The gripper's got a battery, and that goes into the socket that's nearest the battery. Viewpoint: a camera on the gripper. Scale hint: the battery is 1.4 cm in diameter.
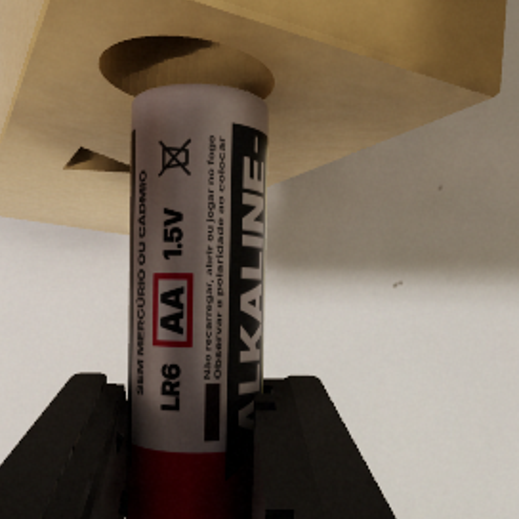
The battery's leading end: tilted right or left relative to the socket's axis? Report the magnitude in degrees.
left, 4°
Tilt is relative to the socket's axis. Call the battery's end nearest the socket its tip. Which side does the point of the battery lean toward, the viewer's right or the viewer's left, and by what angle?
The viewer's left, 4°
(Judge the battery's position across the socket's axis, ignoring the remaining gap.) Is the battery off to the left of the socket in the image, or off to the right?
It's off to the right.
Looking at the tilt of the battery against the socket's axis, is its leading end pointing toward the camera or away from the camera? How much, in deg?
toward, 3°
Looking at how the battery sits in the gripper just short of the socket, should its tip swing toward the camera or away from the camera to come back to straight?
Its tip should swing 3° away from the camera.
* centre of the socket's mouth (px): (187,78)
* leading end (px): (200,102)
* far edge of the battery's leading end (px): (197,121)
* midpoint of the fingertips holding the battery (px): (195,442)
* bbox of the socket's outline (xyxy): [98, 35, 274, 111]
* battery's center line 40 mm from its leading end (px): (194,488)
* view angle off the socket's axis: 68°
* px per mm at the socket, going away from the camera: 4.0
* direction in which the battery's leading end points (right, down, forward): [0.02, -1.00, -0.03]
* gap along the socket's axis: 2.4 mm
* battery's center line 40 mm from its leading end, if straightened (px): (167,493)
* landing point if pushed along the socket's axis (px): (202,79)
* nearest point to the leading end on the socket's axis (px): (185,101)
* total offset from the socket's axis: 1.5 mm
